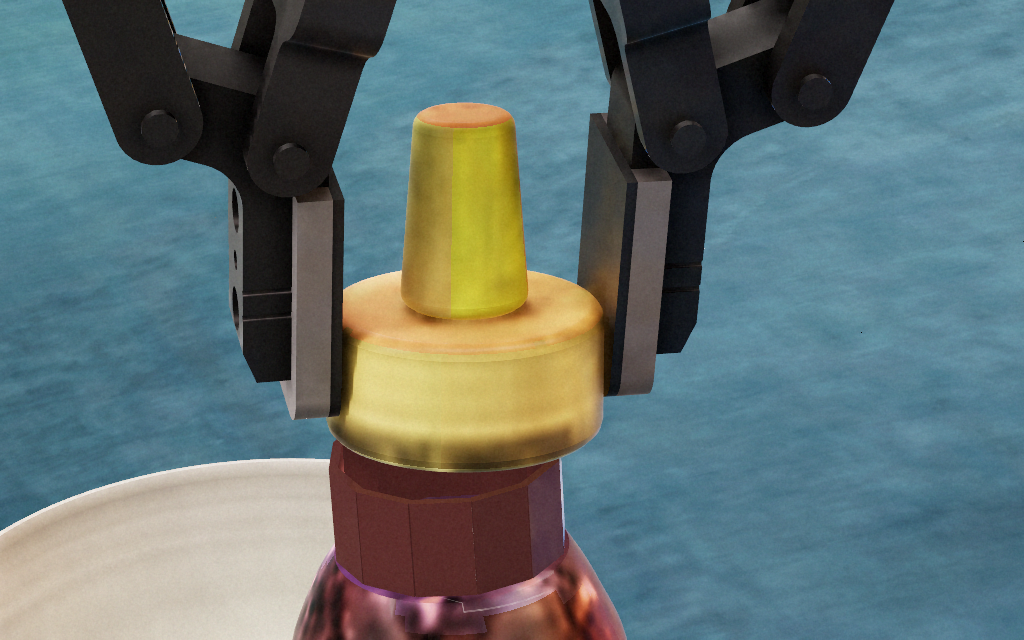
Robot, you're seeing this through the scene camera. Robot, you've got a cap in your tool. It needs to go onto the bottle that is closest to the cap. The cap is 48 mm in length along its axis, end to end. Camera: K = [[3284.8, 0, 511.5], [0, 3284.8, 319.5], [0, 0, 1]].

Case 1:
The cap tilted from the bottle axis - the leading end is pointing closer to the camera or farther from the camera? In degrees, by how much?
Closer, 5 deg

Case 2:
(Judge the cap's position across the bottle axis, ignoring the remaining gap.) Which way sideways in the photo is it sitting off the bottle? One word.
right

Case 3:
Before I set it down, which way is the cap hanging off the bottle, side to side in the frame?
Right

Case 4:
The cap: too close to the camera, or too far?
Too close

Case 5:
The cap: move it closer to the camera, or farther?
Farther
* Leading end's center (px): (464, 427)
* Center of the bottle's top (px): (445, 450)
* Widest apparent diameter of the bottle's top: 231 px
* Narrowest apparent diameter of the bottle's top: 101 px
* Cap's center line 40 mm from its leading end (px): (464, 166)
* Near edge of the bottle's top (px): (448, 503)
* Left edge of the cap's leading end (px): (327, 428)
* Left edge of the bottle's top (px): (328, 459)
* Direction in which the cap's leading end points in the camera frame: [0.00, 0.95, 0.31]
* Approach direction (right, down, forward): [0.06, 0.91, 0.40]
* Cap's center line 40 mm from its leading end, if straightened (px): (447, 175)
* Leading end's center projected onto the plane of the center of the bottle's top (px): (466, 458)
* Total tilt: 6 deg
